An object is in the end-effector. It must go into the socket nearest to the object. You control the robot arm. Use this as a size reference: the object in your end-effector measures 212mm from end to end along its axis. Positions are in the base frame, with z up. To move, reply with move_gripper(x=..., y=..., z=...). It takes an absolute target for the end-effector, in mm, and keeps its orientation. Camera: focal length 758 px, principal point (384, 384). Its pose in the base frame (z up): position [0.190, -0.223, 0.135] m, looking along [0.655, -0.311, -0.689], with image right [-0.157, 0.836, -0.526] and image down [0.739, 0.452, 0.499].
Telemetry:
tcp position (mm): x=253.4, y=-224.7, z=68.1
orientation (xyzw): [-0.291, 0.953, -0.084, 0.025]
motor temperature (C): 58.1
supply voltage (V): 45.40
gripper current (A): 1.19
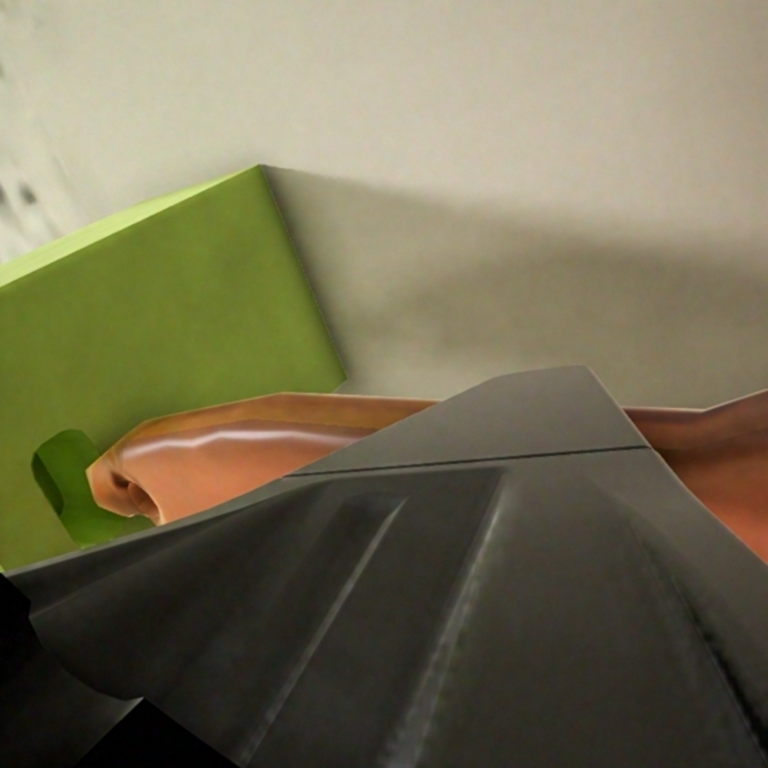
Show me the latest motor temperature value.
58.1 C
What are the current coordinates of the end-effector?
x=253.4, y=-224.7, z=68.1
